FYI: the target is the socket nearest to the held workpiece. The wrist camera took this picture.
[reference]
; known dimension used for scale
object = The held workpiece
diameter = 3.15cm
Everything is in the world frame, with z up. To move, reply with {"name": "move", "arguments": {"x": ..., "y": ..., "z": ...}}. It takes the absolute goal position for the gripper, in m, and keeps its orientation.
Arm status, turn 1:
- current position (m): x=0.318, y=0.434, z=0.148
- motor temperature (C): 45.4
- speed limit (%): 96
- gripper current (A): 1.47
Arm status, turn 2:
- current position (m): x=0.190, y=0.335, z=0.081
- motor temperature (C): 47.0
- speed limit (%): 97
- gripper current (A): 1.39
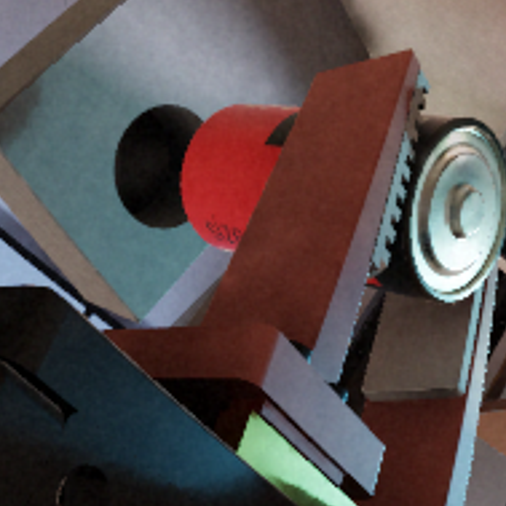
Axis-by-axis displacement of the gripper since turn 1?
x=-0.128, y=-0.099, z=-0.067

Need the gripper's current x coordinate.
0.190 m
